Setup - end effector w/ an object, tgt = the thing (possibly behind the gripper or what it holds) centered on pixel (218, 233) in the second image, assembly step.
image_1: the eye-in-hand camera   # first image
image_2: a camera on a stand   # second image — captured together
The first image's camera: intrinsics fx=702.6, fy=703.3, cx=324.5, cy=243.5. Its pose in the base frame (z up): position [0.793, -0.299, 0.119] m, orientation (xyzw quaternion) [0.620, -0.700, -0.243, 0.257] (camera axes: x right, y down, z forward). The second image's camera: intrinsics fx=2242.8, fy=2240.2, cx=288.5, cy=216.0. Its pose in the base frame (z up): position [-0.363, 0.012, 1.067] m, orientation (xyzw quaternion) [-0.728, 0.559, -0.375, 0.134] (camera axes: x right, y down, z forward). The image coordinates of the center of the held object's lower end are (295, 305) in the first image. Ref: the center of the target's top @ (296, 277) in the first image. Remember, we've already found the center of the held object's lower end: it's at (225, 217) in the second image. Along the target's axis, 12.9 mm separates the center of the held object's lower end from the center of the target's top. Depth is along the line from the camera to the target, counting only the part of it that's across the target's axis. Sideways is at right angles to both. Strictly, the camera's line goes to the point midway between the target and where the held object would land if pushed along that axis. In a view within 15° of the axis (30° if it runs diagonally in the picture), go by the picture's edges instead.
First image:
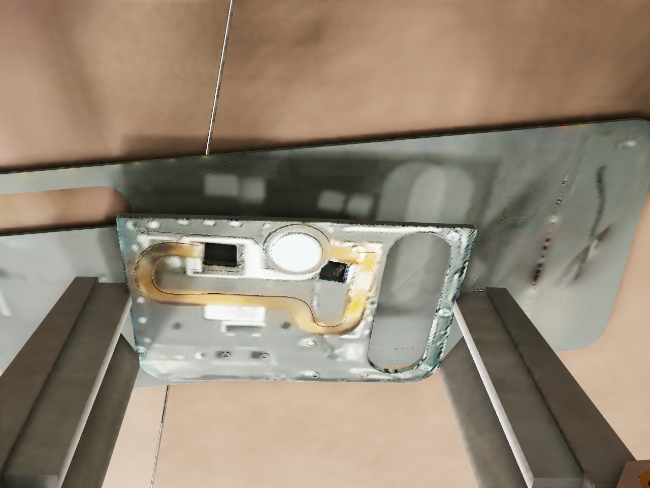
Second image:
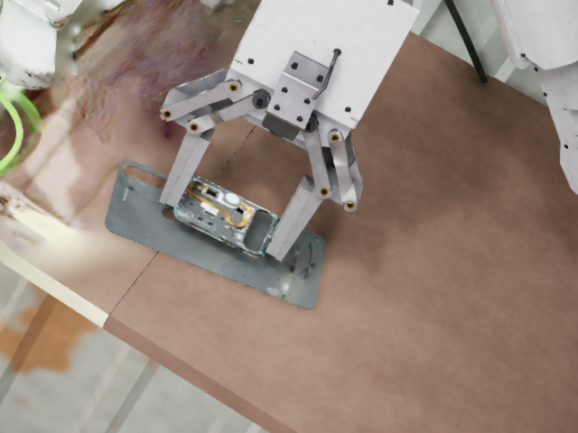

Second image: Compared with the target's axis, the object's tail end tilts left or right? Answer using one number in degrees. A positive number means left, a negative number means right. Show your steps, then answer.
Leading end at (225, 217)
10 mm back along its center line: (231, 207)
If it were straight, that would be at (231, 207)
The difference has a component of 0.3 px left
At about 1.49 px/mm, that's 0.3 / 1.49 = 0.2 mm
Its tail end leans asin(0.2 / 10) = 1° that way, so its leading end points right
Answer: 1
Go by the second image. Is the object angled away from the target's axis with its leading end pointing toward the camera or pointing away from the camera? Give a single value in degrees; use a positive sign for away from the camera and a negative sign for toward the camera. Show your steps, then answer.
Leading end at (225, 217)
10 mm back along its center line: (231, 207)
If it were straight, that would be at (231, 207)
The difference has a component of 0.2 px away from the camera
At about 1.03 px/mm, that's 0.2 / 1.03 = 0.2 mm
Its tail end leans asin(0.2 / 10) = 1° that way, so its leading end points toward the camera
Answer: -1
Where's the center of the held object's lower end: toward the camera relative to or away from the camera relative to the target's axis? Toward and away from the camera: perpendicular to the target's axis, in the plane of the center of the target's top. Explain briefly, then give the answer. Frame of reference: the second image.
The second image: leading end at (225, 217), target at (218, 233)
The first image: leading end at (295, 305), target at (296, 277)
Let g be the gap along the axis, d the offset away from the second image's camera, and s the offset to the right in the second image
s ≈ -1.4 mm
In the second image it looks 12.2 mm out along the axis: 0.71 g + 0.7 d = 12.2
In the first image it looks 5.8 mm out along the axis: 0.7 g - 0.71 d + 0.13 s = 5.8
Solving: g = 12.9 mm, d = 4.3 mm
Answer: away
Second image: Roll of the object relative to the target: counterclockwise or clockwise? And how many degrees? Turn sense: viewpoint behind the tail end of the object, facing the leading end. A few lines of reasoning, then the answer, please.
Across its leading end, its midline runs from (180, 194) to (271, 239)
Matched to the target, that would run from (178, 198) to (272, 235)
So it's rolled about 8° clockwise
Answer: 8° clockwise
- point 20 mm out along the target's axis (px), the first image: (299, 344)
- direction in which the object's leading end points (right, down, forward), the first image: [-0.04, -0.64, 0.77]
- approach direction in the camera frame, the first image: [-0.06, -0.66, 0.75]
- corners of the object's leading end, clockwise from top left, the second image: (189, 172), (279, 217), (262, 262), (170, 216)
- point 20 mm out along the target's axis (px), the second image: (229, 215)
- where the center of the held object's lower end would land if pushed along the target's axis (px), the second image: (218, 228)
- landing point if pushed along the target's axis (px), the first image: (293, 263)
